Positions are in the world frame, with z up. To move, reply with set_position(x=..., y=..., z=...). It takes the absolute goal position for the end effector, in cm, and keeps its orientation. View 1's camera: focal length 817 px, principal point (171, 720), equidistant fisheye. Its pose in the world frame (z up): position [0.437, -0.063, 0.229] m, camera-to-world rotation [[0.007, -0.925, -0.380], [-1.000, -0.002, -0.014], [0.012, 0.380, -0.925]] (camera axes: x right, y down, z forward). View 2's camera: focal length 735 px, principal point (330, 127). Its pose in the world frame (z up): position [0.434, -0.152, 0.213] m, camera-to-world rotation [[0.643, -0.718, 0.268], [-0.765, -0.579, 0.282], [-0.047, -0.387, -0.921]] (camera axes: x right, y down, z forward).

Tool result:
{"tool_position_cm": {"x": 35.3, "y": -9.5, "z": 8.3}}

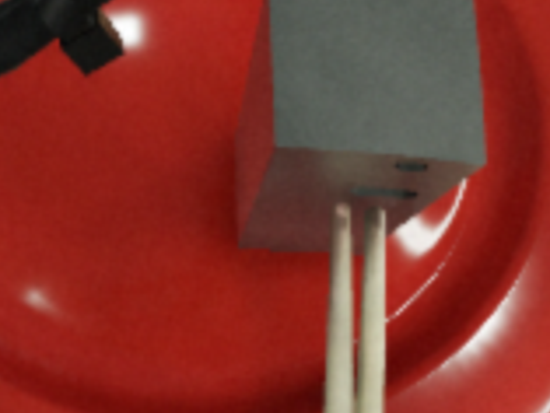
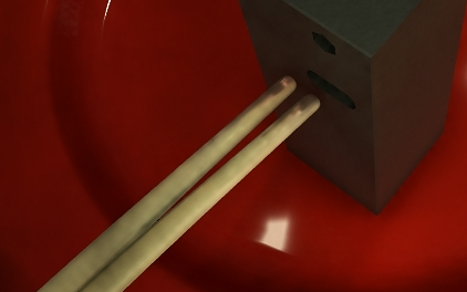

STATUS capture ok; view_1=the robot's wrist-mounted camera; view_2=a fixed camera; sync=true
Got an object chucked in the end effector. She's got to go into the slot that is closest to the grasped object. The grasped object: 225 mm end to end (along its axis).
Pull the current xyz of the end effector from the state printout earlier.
{"x": 35.3, "y": -9.5, "z": 8.3}
